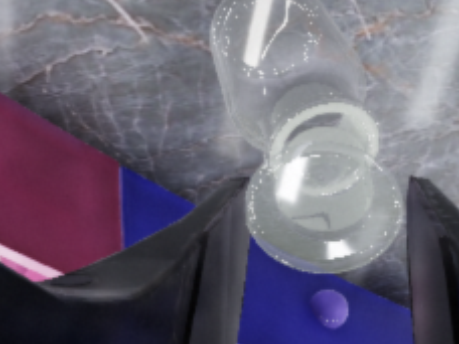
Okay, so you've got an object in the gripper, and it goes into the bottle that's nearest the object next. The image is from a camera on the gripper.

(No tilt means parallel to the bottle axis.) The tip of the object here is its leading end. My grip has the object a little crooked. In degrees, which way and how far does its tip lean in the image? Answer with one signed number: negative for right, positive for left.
-14°

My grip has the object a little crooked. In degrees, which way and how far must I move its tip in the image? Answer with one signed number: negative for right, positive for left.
14°

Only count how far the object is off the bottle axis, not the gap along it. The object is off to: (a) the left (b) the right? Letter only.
a

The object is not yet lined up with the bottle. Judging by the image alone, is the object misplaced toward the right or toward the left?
Toward the left

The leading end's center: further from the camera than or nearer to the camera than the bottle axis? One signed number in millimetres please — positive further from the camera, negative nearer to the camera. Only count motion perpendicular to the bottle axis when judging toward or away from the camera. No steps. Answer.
-1.3

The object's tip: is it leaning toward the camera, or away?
away

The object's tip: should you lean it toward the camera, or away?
toward
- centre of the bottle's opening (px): (326, 151)
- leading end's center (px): (325, 163)
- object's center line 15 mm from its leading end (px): (324, 195)
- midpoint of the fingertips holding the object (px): (323, 174)
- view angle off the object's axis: 32°
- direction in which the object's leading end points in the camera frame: [-0.01, -0.46, 0.89]
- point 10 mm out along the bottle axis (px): (336, 173)
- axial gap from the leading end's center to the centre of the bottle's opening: 5.6 mm
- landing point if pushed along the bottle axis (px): (319, 150)
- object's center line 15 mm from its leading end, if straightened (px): (342, 198)
